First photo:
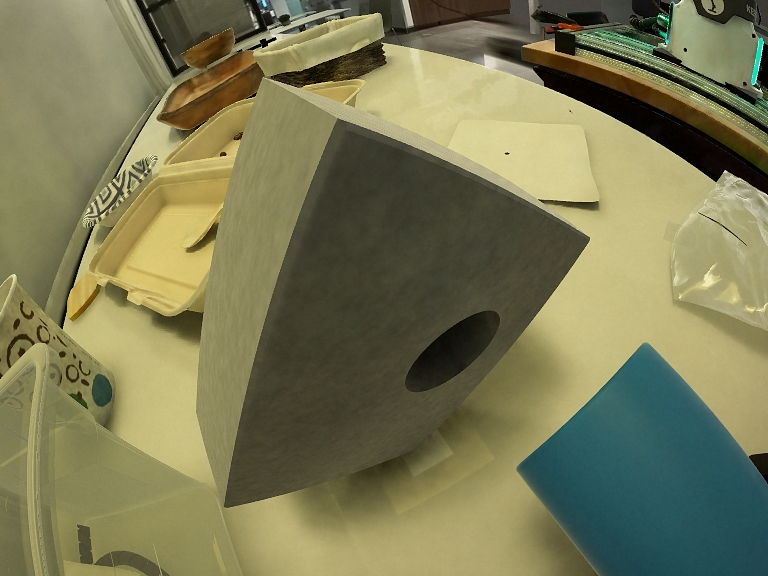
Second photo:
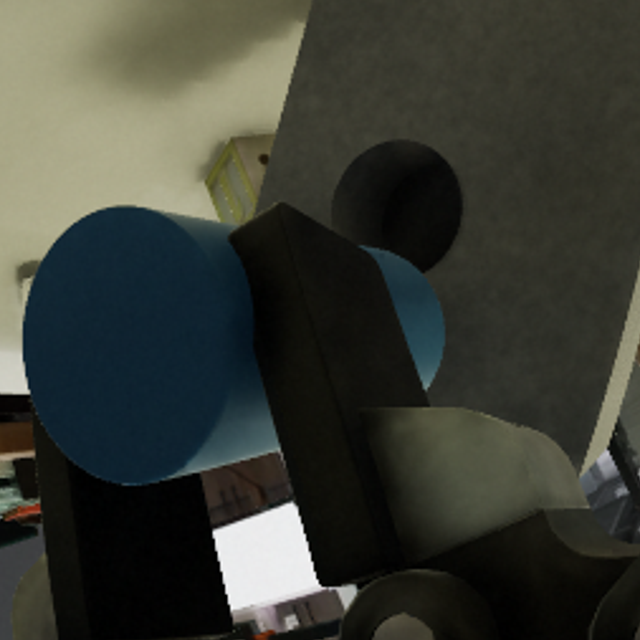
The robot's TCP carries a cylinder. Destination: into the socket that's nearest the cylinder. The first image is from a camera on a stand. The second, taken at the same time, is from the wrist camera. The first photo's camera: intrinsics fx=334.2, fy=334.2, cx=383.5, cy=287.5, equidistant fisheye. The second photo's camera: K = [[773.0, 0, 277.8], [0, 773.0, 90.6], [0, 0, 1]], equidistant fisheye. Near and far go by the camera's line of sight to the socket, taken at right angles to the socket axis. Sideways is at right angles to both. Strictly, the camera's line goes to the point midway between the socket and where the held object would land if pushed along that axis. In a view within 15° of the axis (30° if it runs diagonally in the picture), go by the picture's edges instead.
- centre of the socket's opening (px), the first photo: (455, 354)
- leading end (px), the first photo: (583, 408)
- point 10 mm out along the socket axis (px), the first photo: (478, 383)
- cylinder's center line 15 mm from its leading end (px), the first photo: (640, 474)
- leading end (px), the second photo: (362, 334)
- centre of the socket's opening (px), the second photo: (394, 209)
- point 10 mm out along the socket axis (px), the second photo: (373, 203)
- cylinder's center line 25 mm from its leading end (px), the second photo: (284, 339)
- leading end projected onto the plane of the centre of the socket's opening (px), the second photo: (430, 332)
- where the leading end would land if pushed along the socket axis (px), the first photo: (467, 284)
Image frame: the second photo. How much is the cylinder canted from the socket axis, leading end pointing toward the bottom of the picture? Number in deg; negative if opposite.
-1.4
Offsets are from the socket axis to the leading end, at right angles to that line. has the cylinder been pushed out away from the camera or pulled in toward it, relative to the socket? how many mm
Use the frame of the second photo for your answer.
pulled in toward the camera, 12.9 mm
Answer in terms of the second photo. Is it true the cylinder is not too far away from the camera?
Yes
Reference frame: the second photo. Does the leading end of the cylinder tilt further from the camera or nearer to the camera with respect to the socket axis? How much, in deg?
1.3 degrees further
